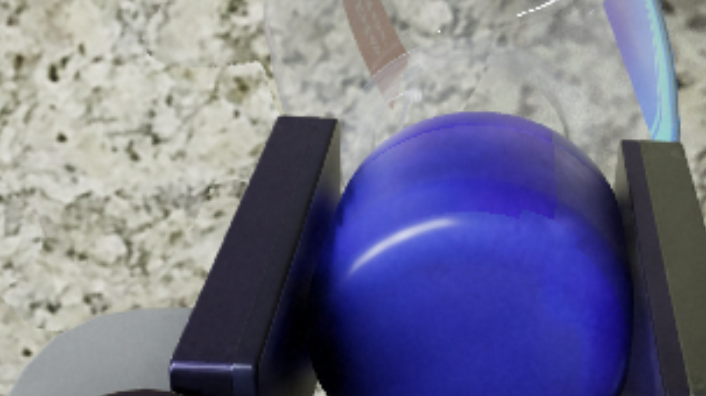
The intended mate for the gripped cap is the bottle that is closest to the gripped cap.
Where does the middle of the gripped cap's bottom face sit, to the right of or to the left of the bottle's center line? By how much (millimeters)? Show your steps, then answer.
Leading end at (479,242), bottle at (468,170)
Gap along the axis ≈ 18.3 mm
Pushed straight on, it lands at (483,169)
Its miss has a component of 14.9 px right
Scale that way ≈ 8.03 px/mm
Offset = 14.9 / 8.03 = 1.9 mm
Final answer: right, 1.9 mm
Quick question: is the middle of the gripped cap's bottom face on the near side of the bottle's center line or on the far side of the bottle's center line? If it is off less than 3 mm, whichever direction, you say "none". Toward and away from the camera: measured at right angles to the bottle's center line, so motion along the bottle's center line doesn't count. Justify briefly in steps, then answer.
Leading end at (479,242), bottle at (468,170)
Gap along the axis ≈ 18.3 mm
Pushed straight on, it lands at (483,169)
Its miss has a component of 2.0 px to the near side
Scale that way ≈ 7.35 px/mm
Offset = 2.0 / 7.35 = 0.3 mm
Final answer: none
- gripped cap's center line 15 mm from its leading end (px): (472,328)
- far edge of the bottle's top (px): (461,276)
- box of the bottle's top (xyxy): [348, 56, 587, 275]
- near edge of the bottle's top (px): (476,55)
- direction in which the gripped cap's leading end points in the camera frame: [0.01, -0.33, 0.95]
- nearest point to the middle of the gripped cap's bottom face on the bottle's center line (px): (462,243)
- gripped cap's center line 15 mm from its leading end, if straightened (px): (474,323)
